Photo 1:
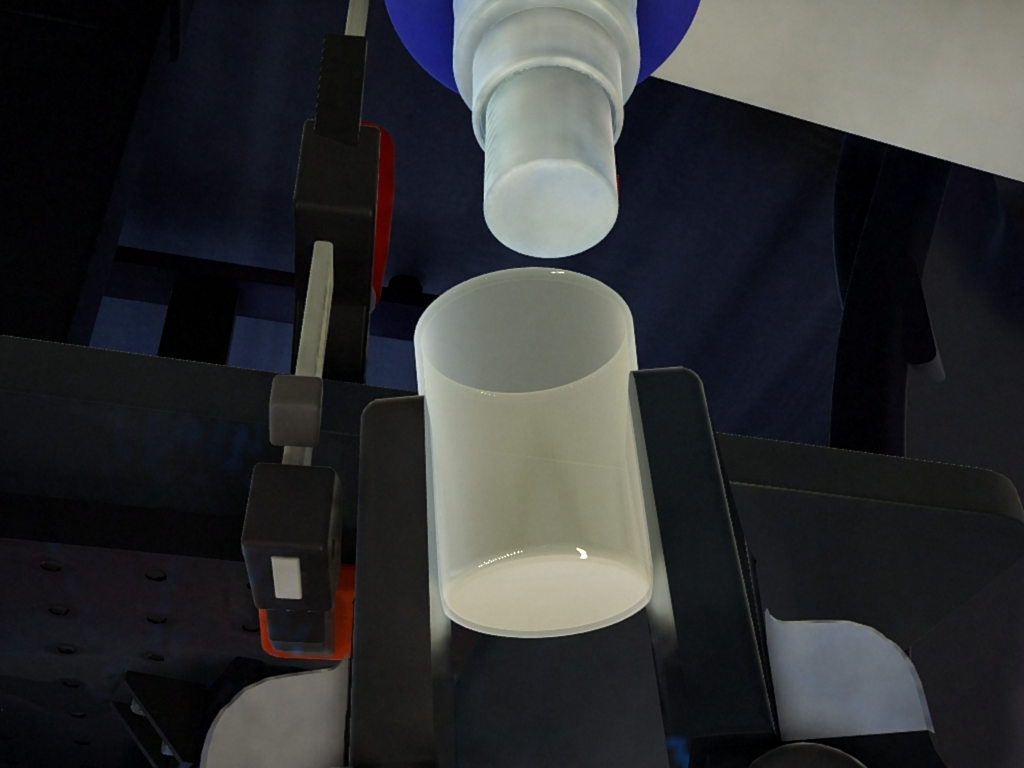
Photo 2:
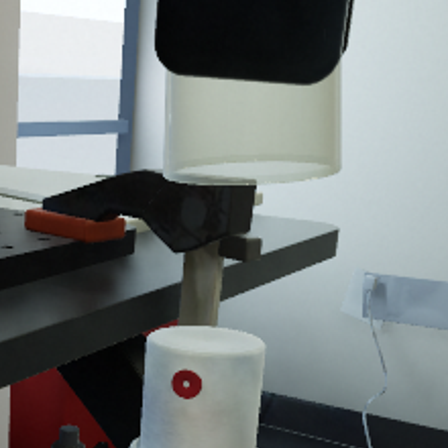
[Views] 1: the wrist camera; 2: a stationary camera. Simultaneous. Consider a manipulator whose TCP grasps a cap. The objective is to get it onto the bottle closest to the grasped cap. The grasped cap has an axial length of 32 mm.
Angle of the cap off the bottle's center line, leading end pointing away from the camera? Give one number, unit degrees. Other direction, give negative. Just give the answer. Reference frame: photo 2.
3
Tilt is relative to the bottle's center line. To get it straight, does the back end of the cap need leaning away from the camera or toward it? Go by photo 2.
Away from the camera
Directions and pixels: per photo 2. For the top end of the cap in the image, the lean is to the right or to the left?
left
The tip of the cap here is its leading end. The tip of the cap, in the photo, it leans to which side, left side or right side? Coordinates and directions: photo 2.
right
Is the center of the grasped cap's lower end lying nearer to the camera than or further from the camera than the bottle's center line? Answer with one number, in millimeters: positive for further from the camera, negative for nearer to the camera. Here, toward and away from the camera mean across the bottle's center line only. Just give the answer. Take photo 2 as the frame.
3
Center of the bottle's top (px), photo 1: x=551, y=213
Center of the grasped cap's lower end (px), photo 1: x=523, y=336
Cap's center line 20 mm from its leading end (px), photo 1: x=538, y=495
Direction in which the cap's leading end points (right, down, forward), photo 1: [-0.07, -0.83, 0.55]
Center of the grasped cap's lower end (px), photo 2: x=250, y=172
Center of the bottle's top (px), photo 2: x=206, y=338
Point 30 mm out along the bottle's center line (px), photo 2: x=226, y=123
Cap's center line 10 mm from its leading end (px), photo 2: x=251, y=97
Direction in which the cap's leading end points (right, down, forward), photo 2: [0.06, 0.93, 0.37]
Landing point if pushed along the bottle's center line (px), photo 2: x=234, y=335
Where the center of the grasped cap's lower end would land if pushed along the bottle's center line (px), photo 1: x=521, y=193
